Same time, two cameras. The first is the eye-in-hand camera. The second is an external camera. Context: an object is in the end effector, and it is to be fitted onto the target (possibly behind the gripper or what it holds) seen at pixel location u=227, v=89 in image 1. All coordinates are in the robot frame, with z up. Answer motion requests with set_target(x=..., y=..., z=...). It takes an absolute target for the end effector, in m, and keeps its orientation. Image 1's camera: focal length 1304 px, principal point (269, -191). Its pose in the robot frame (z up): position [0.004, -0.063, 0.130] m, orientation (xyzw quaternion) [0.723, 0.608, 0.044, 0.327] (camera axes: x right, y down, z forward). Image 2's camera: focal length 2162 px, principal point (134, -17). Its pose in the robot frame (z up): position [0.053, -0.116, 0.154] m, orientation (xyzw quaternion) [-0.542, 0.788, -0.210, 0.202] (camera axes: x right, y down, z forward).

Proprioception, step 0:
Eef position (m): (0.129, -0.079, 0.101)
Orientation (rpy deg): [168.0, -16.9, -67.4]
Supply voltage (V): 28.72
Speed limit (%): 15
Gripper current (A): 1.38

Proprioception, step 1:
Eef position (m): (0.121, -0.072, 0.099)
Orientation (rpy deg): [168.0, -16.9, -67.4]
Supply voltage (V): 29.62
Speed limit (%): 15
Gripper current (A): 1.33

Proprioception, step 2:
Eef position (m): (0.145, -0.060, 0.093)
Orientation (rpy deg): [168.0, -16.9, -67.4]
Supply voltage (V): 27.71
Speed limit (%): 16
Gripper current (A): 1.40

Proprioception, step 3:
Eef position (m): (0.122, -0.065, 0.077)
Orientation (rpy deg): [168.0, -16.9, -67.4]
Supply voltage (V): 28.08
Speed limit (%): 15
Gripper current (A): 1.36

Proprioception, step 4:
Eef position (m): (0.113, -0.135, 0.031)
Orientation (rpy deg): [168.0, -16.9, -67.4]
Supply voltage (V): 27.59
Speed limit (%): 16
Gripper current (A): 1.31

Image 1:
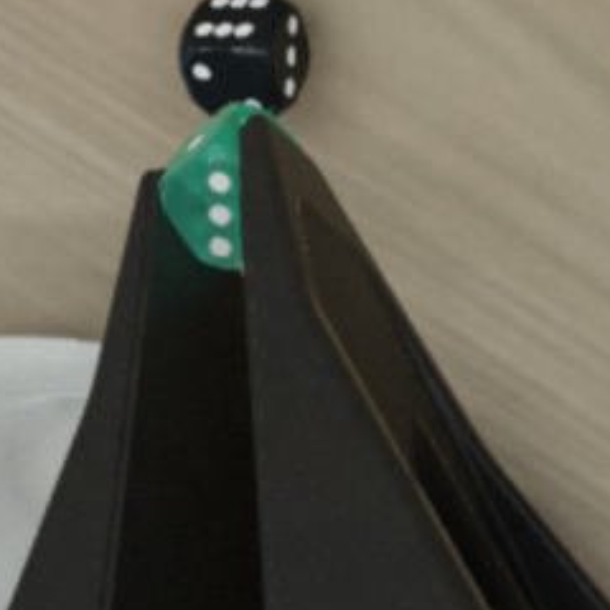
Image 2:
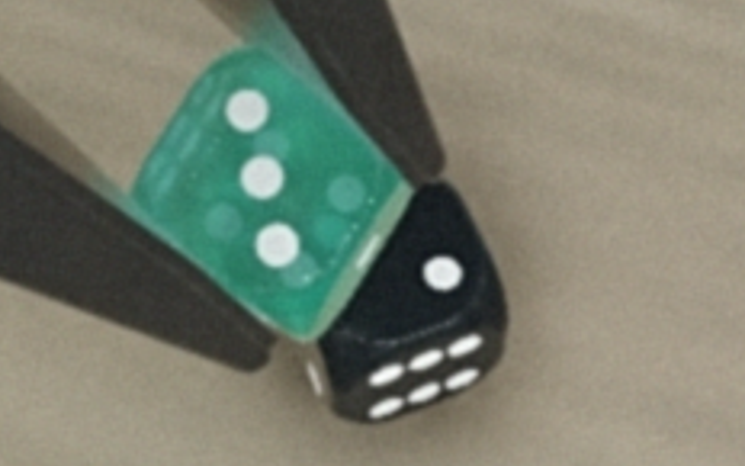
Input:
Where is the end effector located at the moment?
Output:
(0.113, -0.135, 0.031)

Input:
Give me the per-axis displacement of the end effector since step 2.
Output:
(-0.032, -0.075, -0.062)

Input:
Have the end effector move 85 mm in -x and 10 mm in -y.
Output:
set_target(x=0.028, y=-0.145, z=0.031)

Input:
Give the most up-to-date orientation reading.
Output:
[168.0, -16.9, -67.4]

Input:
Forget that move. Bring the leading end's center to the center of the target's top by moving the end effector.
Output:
set_target(x=0.112, y=-0.142, z=0.020)
